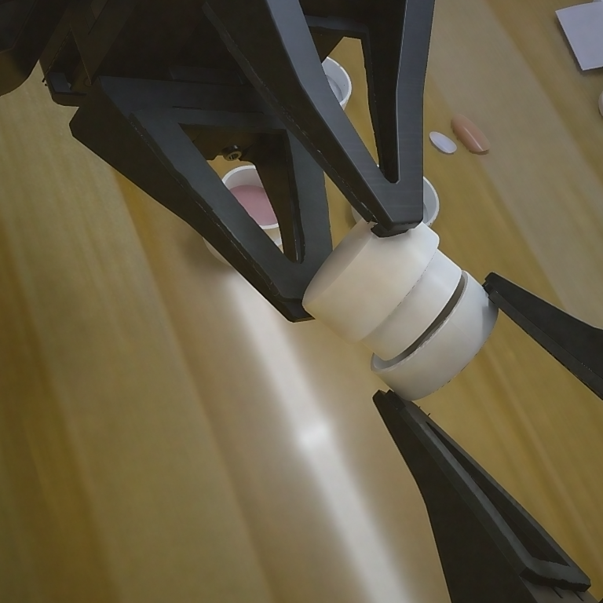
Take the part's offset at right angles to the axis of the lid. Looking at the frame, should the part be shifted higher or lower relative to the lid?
Lower
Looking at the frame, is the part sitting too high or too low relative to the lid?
Too high
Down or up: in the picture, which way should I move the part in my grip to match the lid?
down
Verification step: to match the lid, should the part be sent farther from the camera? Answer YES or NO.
YES
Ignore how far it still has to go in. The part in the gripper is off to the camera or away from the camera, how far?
To the camera, 3.4 mm.
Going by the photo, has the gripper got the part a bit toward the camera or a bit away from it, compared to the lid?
A bit toward the camera, 3.4 mm.
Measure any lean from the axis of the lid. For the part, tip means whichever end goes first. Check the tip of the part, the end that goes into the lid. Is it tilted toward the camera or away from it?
Toward the camera
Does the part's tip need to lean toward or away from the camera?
It needs to lean away from the camera.
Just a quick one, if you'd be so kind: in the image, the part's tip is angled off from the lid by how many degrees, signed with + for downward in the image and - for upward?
-3.4°
